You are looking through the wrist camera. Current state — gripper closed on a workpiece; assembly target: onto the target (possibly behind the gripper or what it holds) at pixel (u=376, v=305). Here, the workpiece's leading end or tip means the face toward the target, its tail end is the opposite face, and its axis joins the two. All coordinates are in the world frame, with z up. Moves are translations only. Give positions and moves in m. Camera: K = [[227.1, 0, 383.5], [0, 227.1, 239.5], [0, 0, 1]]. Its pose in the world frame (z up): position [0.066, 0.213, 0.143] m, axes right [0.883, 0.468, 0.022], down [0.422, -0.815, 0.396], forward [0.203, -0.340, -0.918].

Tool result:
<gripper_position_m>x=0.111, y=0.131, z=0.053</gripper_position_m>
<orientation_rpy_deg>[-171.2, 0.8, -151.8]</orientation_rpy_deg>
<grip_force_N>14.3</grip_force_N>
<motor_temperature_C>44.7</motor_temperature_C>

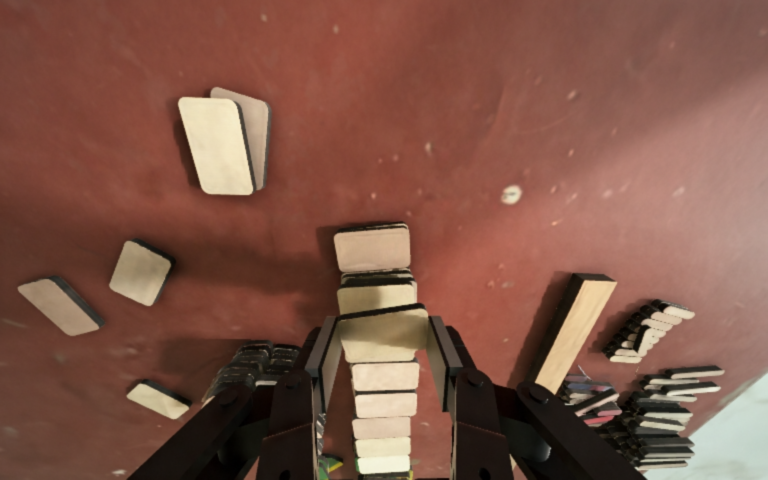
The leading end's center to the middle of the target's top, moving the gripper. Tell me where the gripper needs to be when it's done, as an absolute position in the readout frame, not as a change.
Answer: x=0.108, y=0.127, z=0.031

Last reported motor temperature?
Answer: 44.7 C
